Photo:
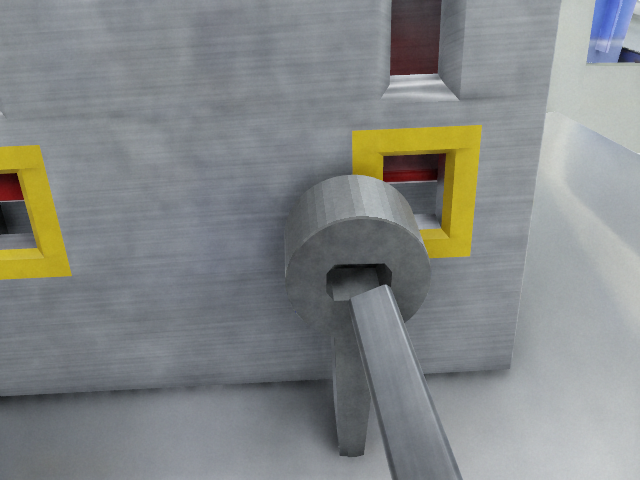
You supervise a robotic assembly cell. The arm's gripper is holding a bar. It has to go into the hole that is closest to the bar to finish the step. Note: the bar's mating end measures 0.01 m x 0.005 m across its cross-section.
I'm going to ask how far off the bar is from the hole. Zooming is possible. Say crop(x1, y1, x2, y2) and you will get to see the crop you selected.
crop(290, 250, 460, 420)
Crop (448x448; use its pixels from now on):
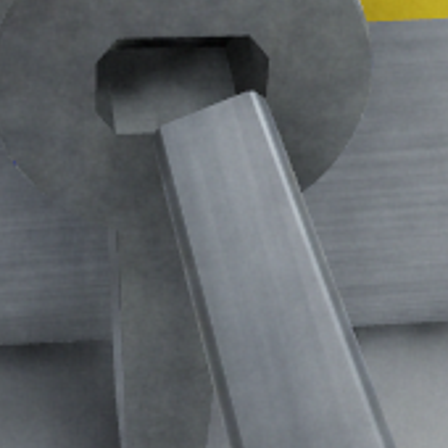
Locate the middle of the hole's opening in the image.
(181, 85)
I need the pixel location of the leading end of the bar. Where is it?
(211, 125)
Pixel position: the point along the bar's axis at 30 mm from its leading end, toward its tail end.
(279, 342)
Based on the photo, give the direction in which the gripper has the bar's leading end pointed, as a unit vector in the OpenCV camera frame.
[-0.09, -0.42, 0.90]
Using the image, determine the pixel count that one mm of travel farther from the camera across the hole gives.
9.7
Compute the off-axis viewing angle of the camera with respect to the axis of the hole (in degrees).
34 deg
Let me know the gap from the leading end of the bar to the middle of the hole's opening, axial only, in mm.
5 mm
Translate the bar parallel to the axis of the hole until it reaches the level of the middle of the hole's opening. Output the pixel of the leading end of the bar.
(204, 89)
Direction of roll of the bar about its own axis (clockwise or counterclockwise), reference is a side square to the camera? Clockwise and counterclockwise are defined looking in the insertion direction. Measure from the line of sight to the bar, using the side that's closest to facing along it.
Counterclockwise
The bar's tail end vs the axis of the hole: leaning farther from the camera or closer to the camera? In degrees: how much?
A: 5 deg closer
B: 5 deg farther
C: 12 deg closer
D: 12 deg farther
A
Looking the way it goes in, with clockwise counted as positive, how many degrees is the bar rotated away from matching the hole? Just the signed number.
-22
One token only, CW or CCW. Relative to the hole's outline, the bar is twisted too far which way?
CCW
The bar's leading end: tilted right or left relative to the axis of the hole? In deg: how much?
Left, 3 deg
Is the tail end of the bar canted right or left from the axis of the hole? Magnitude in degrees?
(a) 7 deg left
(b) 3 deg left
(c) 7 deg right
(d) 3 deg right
d
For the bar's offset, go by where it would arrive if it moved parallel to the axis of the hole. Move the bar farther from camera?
No
